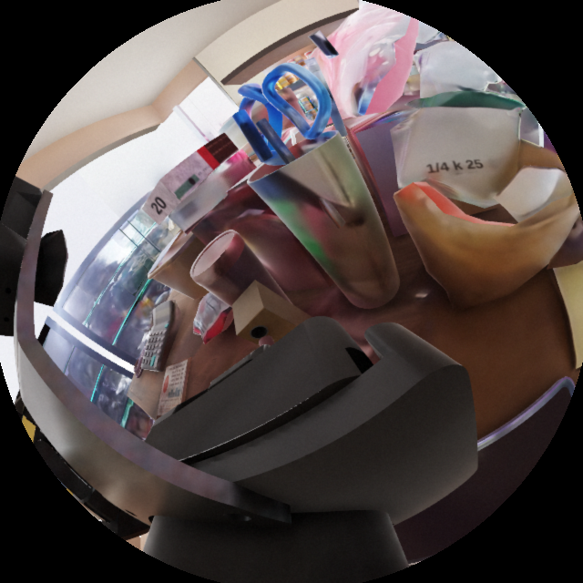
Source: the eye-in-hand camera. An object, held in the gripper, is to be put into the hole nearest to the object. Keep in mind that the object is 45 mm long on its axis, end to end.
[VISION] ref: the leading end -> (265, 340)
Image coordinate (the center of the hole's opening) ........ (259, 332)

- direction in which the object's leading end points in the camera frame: [-0.41, -0.59, 0.69]
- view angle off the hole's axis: 47 degrees
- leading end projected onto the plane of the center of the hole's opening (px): (262, 329)

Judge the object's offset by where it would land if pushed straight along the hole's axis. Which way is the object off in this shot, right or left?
It's off to the right.

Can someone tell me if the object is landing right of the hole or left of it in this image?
It's landing right of it.
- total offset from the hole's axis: 0.33 cm
